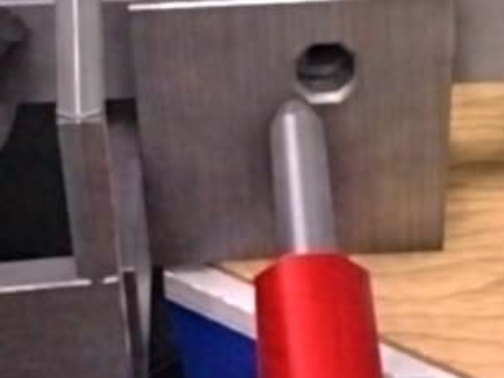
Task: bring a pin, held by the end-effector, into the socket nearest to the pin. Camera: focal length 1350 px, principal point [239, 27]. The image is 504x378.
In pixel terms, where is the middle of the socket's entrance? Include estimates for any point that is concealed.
[326, 71]

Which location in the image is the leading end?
[294, 107]

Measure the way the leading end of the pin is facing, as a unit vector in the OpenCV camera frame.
[-0.04, -0.70, 0.71]

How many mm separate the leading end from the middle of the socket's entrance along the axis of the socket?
2.3 mm

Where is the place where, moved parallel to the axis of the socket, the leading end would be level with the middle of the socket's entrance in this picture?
[293, 99]

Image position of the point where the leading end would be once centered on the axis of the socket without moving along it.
[327, 79]

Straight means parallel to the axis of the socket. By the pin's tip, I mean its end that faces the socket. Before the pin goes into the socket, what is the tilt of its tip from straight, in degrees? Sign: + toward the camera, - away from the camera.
+14°

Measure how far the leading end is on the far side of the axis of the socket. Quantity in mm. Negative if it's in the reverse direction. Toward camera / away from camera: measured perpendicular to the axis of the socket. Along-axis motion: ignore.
4.4

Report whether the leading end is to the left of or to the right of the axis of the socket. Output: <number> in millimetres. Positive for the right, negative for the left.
-5.7

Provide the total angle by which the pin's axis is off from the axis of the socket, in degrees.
14 degrees
